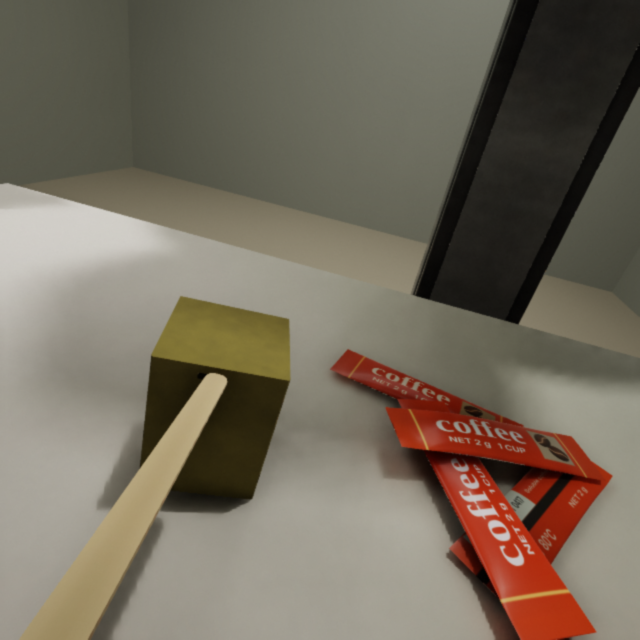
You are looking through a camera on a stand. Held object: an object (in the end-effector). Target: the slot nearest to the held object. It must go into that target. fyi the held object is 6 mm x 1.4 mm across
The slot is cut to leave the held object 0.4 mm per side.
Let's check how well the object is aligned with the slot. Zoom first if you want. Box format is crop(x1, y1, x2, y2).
crop(150, 330, 330, 510)
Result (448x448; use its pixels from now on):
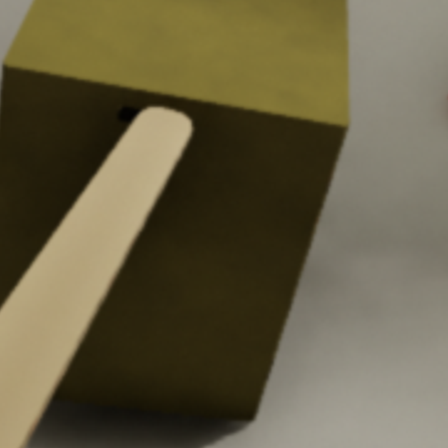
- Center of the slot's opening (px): (148, 118)
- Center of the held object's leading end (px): (170, 115)
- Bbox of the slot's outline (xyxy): [116, 105, 180, 130]
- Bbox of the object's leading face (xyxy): [146, 102, 194, 128]
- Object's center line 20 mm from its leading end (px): (120, 197)
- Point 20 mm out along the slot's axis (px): (113, 251)
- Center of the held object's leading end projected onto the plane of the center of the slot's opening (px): (173, 103)
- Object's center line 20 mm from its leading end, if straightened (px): (139, 252)
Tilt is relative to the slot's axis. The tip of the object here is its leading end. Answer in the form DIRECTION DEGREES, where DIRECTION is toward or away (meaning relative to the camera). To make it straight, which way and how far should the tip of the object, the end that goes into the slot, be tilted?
toward 16
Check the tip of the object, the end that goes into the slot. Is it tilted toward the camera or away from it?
Away from it
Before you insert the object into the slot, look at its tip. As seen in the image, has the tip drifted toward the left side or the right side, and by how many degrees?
The right side, 8 degrees
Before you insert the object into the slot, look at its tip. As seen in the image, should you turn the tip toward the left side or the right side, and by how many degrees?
The left side, 8 degrees
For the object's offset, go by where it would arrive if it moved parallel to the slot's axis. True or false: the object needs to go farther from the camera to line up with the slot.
True
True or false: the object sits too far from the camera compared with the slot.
False
